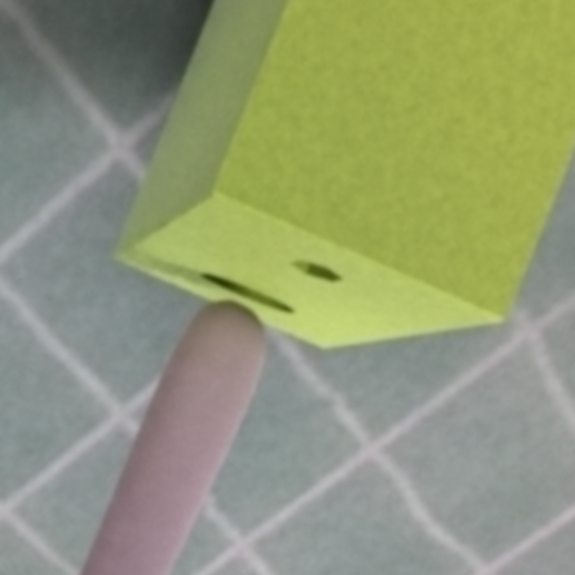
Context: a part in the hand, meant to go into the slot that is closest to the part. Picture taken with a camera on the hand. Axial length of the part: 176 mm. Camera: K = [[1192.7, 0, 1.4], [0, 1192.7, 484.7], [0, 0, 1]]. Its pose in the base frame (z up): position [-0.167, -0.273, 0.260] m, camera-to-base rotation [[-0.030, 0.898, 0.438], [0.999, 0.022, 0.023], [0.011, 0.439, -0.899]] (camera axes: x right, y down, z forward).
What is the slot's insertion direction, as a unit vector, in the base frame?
[-0.85, 0.35, -0.39]

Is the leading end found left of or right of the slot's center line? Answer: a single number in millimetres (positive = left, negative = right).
0.1

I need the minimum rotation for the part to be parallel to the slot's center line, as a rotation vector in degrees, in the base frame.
[2, 12, 6]

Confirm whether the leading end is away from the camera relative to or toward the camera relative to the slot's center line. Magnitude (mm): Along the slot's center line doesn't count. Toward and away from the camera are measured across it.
Toward, 0.2 mm

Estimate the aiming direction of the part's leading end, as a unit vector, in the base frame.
[-0.71, 0.42, -0.57]

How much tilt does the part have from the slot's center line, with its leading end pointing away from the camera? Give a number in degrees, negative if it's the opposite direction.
13

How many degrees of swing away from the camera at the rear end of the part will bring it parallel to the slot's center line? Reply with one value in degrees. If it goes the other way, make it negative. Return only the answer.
13

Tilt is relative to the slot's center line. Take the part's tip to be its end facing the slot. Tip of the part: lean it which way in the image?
Left

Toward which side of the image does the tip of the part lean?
Right
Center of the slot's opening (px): (247, 293)
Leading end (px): (242, 305)
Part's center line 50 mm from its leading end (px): (128, 552)
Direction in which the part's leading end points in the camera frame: [0.43, -0.88, 0.21]
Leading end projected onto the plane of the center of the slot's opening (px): (247, 292)
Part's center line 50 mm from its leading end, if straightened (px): (139, 563)
